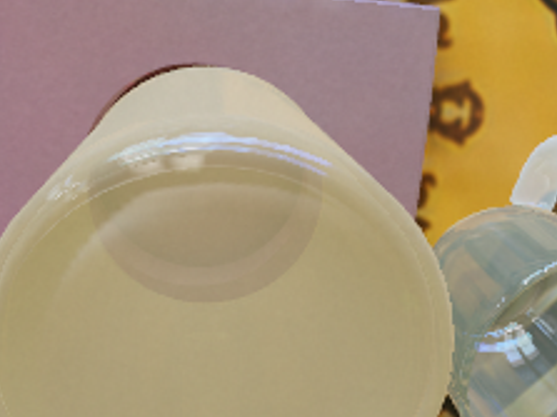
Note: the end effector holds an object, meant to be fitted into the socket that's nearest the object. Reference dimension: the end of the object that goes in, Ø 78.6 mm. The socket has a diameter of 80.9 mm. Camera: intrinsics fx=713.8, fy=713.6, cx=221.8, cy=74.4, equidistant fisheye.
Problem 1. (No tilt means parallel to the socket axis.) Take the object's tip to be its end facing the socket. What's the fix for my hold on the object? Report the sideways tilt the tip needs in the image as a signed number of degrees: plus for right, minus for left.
4°
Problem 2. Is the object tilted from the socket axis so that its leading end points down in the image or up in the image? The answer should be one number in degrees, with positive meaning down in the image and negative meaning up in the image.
1
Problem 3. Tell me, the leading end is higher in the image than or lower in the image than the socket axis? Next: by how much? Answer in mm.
1 mm higher
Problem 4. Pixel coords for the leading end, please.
(205, 192)
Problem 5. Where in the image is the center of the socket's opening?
(192, 178)
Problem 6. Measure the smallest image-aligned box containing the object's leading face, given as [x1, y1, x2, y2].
[80, 66, 330, 309]
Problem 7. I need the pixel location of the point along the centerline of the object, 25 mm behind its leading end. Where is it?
(206, 210)
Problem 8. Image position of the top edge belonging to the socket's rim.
(192, 63)
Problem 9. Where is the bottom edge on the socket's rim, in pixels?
(193, 285)
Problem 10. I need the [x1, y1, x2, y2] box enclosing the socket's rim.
[82, 64, 307, 285]
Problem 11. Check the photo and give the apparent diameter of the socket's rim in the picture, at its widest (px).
228
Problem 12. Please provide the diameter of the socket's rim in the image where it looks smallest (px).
220
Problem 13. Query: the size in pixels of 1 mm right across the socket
2.8
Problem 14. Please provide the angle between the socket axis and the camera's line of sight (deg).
13
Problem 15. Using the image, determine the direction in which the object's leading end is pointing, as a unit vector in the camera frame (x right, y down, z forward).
[-0.03, -0.05, 1.00]
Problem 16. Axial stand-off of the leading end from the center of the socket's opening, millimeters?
Hard to tell from nearly end-on: probably 16 to 43 mm. A side view would help.
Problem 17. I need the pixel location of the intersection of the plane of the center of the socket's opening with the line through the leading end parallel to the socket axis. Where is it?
(211, 174)
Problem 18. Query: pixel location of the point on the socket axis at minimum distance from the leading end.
(184, 196)
